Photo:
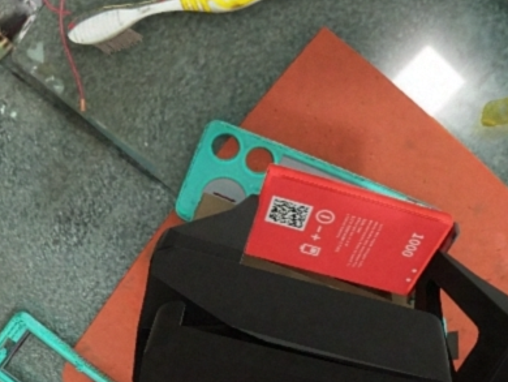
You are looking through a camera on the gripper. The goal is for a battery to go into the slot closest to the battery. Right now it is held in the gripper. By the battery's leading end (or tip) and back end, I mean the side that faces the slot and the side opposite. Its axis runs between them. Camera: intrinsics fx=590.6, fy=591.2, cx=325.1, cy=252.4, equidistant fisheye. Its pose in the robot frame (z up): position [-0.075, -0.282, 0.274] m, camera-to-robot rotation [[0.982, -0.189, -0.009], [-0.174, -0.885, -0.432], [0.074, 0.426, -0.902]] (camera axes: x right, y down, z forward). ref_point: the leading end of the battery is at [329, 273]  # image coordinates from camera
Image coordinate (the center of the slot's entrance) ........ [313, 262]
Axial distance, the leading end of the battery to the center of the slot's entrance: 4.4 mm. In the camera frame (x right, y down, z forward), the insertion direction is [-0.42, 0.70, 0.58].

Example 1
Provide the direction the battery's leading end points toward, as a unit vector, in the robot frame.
[-0.43, -0.82, -0.37]
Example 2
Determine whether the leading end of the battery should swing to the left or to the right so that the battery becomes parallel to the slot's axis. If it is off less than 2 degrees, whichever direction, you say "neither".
Left
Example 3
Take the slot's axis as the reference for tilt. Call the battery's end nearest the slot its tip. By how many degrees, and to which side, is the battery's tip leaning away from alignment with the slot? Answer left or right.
4.0 degrees, right
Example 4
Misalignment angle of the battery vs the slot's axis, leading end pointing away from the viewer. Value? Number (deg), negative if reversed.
9.1
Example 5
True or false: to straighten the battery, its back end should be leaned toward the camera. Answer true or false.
false
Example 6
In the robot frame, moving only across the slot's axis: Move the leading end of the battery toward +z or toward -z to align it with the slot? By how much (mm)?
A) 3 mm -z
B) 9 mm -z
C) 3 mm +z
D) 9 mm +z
B
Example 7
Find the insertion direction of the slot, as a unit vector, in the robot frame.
[-0.55, -0.80, -0.25]
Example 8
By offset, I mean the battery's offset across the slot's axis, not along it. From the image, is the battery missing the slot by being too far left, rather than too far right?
No
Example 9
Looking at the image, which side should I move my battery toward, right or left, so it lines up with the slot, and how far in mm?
Left, 8 mm
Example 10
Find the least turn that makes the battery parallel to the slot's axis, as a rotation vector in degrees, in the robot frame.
[-5, 6, -6]
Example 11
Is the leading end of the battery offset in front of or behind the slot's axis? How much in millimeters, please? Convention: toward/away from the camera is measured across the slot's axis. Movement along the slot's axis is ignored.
7 mm in front
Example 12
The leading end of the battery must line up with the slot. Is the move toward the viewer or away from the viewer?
Away
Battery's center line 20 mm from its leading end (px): [346, 239]
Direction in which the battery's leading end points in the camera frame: [-0.30, 0.65, 0.70]
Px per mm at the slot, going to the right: 2.5
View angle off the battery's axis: 44.2 degrees
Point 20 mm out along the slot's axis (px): [335, 225]
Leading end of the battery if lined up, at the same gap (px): [318, 254]
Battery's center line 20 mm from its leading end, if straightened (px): [352, 236]
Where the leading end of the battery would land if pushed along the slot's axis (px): [324, 281]
